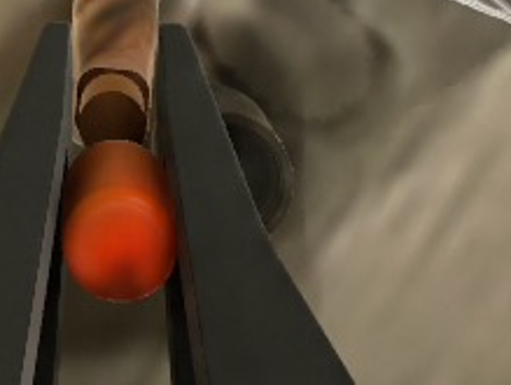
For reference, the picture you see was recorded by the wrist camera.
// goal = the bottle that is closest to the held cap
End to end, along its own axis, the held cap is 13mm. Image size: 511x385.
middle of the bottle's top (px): x=112, y=125
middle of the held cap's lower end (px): x=116, y=189
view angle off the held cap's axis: 24°
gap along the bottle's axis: 16 mm
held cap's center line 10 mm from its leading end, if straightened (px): x=117, y=226
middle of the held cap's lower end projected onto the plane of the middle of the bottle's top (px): x=115, y=143
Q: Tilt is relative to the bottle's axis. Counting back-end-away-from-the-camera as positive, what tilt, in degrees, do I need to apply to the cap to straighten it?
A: -3 degrees
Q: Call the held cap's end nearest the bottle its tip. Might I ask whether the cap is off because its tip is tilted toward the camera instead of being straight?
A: Yes
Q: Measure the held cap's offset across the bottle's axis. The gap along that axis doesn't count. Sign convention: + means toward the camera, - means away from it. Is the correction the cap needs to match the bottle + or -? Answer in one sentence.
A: The correction is +.
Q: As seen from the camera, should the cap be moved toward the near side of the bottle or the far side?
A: near
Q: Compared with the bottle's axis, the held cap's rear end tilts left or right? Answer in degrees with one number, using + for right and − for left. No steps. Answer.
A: +1
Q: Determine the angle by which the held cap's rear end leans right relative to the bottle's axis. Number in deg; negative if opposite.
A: +1
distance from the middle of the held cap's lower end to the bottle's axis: 2 mm
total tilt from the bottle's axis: 4°
